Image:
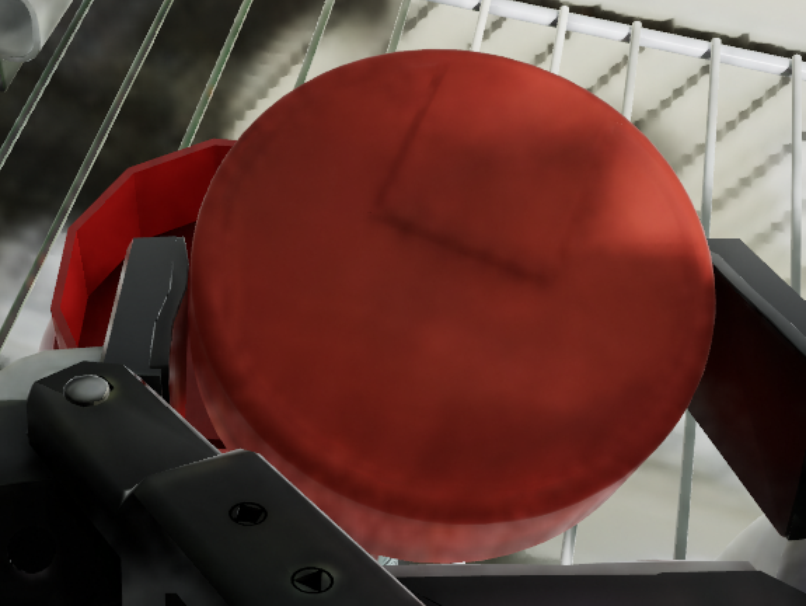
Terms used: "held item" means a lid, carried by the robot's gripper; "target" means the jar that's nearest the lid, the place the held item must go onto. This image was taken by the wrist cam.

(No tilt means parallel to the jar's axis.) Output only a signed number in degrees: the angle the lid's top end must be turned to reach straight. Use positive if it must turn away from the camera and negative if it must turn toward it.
11
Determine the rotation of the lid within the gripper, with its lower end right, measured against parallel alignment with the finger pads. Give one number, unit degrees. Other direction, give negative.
1
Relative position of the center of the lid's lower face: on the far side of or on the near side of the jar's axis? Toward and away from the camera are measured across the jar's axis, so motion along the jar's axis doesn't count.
Near side
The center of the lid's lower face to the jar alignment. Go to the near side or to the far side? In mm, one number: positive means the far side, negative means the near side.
11.8
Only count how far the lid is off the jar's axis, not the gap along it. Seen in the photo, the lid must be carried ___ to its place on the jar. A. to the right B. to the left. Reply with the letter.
B
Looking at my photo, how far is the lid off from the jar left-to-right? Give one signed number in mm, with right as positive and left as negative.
+26.7 mm
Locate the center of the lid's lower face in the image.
(427, 326)
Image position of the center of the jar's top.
(244, 279)
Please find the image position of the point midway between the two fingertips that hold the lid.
(423, 278)
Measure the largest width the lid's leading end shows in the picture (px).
478 px
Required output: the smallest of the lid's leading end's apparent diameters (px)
433 px
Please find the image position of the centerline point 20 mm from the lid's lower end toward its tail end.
(449, 266)
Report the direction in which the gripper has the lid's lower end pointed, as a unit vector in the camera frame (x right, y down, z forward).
[-0.01, 0.46, 0.89]
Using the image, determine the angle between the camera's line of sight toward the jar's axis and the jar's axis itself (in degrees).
34°
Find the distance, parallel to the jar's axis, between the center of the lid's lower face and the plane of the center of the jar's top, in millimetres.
11.9 mm
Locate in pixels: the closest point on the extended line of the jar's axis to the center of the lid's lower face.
(245, 232)
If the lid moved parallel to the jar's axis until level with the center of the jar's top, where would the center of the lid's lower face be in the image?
(416, 370)
